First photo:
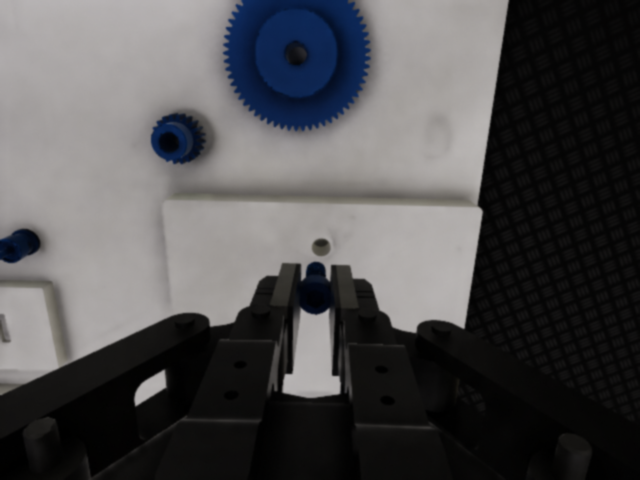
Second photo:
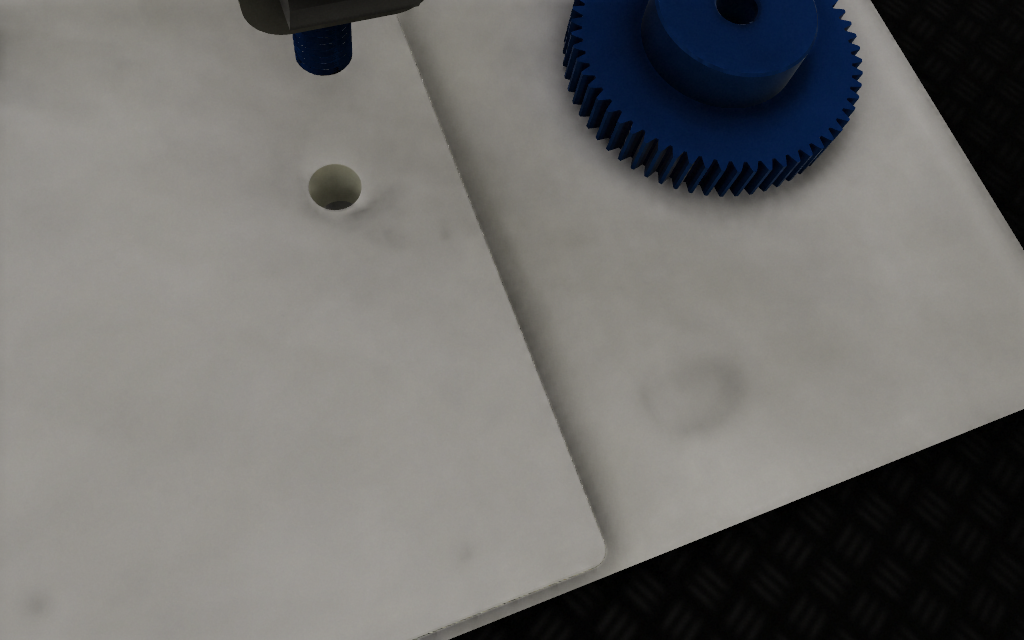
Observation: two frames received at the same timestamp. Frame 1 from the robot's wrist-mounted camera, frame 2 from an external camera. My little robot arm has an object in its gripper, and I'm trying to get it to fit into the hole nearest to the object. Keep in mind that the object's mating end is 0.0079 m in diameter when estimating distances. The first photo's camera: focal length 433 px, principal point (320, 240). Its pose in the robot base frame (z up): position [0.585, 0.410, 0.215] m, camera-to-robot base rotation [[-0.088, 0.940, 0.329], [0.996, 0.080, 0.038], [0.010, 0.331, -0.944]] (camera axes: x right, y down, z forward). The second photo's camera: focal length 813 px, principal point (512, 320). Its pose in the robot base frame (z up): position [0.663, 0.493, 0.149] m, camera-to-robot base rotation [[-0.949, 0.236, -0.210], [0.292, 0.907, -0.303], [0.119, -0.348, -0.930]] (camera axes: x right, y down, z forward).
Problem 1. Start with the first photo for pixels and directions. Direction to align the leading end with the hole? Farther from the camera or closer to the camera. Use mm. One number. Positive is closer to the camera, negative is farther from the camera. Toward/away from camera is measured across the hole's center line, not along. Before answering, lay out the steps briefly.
The first photo: leading end at (315, 270), hole at (321, 247)
The second photo: leading end at (323, 53), hole at (335, 186)
Let g be the gap along the axis, d the offset away from the first photo's camera, and s the offset to the right in the first photo
s ≈ -2.6 mm
In the first photo it looks 9.2 mm out along the axis: 0.35 g + 0.94 d + 0.02 s = 9.2
In the second photo it looks 18.4 mm out along the axis: 0.5 g - 0.16 d - 0.85 s = 18.4
Solving: g = 31.7 mm, d = -2.0 mm
Answer: -2.0

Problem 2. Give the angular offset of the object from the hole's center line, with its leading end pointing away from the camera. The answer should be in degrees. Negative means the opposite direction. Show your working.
Leading end at (315, 270)
20 mm back along its center line: (315, 289)
If it were straight, that would be at (315, 291)
The difference has a component of 1.9 px closer to the camera
At about 2.47 px/mm, that's 1.9 / 2.47 = 0.8 mm
Its tail end leans asin(0.8 / 20) = 2° that way, so its leading end points farther from the camera
Answer: 2

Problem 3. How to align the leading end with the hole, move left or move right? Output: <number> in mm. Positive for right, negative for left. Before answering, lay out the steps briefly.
Leading end at (315, 270), hole at (321, 247)
Gap along the axis ≈ 32.0 mm
Pushed straight in, it lands at (315, 243)
Its miss has a component of 5.4 px left
Scale that way ≈ 2.08 px/mm
Offset = 5.4 / 2.08 = 2.6 mm
Answer: 2.6
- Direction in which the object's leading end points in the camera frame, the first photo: [0.00, -0.29, 0.96]
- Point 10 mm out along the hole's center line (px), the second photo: (330, 156)
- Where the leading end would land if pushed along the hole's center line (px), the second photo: (341, 171)
